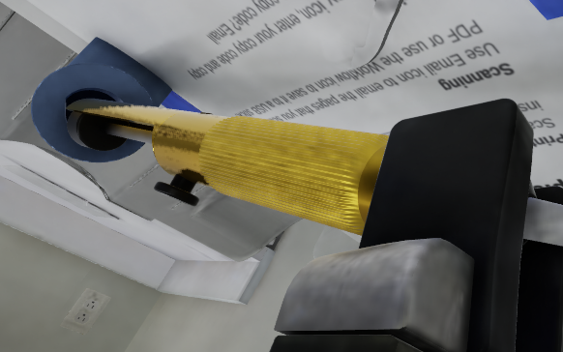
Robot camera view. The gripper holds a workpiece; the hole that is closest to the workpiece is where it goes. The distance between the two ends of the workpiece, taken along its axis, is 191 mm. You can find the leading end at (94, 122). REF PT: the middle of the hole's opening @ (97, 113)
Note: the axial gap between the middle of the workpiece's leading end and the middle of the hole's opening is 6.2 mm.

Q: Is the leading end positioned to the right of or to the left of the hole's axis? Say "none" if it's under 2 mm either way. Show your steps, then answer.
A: Leading end at (94, 122), hole at (97, 113)
Gap along the axis ≈ 6.2 mm
Pushed straight in, it lands at (93, 122)
Its miss has a component of 4.5 px left
Scale that way ≈ 3.46 px/mm
Offset = 4.5 / 3.46 = 1.3 mm
Final answer: none
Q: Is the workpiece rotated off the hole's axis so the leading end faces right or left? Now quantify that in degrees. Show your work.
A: Leading end at (94, 122)
50 mm back along its center line: (158, 136)
If it were straight, that would be at (100, 126)
The difference has a component of 58.0 px right
At about 4.22 px/mm, that's 58.0 / 4.22 = 13.7 mm
Its rear end leans asin(13.7 / 50) = 16° that way, so its leading end points left
Final answer: 16° left
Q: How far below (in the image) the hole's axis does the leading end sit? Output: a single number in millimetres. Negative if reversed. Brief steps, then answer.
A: Leading end at (94, 122), hole at (97, 113)
Gap along the axis ≈ 6.2 mm
Pushed straight in, it lands at (93, 122)
Its miss has a component of 8.8 px toward the bottom of the picture
Scale that way ≈ 2.8 px/mm
Offset = 8.8 / 2.8 = 3.1 mm
Final answer: 3.1
